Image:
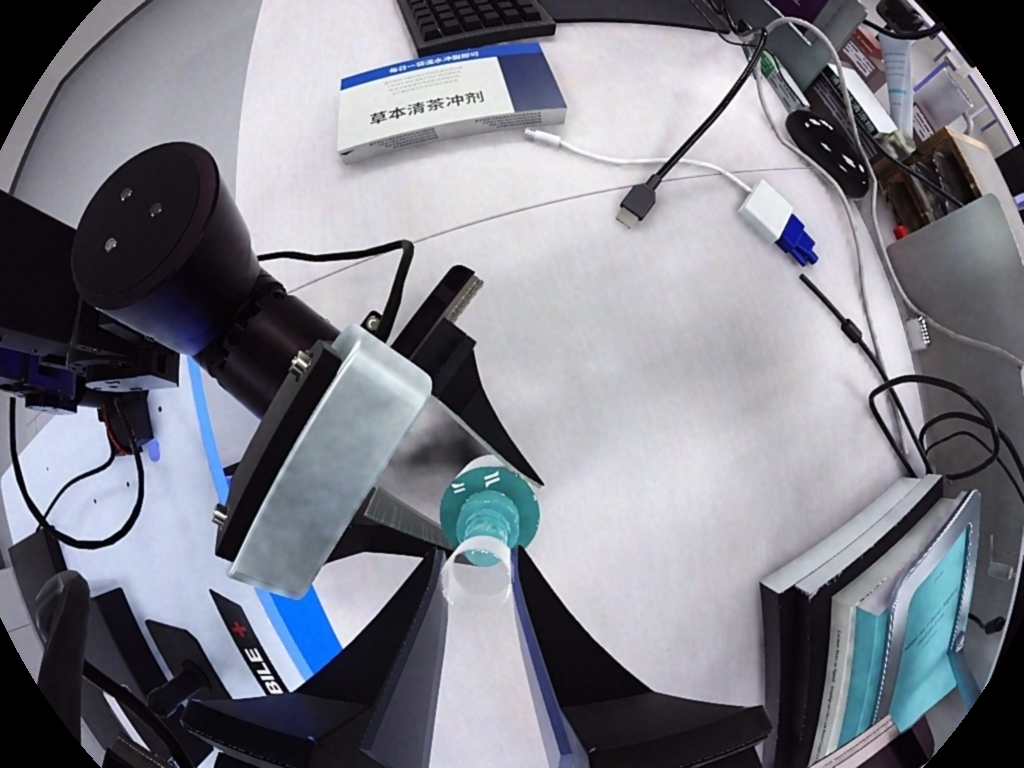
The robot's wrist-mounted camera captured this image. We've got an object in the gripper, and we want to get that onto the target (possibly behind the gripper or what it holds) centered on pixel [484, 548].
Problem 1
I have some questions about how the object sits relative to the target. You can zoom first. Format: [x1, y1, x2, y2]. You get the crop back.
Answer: [420, 490, 560, 630]
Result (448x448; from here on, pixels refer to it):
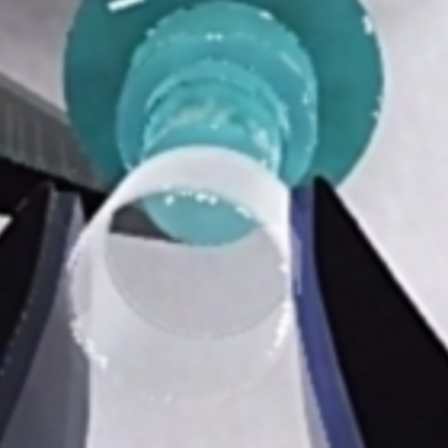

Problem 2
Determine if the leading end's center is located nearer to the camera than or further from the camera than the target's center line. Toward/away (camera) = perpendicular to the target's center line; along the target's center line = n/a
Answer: further

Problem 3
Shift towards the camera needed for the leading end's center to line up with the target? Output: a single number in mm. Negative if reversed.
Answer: 3.6

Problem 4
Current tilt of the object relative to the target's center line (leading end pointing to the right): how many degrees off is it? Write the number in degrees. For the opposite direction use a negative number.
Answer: 3

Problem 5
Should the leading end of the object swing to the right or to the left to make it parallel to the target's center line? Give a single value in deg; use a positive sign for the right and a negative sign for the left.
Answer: -3

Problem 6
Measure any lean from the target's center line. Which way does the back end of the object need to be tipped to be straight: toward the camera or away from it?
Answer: The back end needs to be tipped away from the camera.
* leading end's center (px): (203, 243)
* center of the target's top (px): (206, 187)
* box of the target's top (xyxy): [138, 123, 274, 249]
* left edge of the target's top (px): (138, 174)
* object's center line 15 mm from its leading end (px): (190, 273)
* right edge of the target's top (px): (274, 198)
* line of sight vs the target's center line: 19°
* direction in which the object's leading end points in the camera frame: [0.01, 0.28, 0.96]
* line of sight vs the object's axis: 12°
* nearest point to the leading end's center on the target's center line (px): (202, 210)
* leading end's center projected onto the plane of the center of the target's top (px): (207, 218)
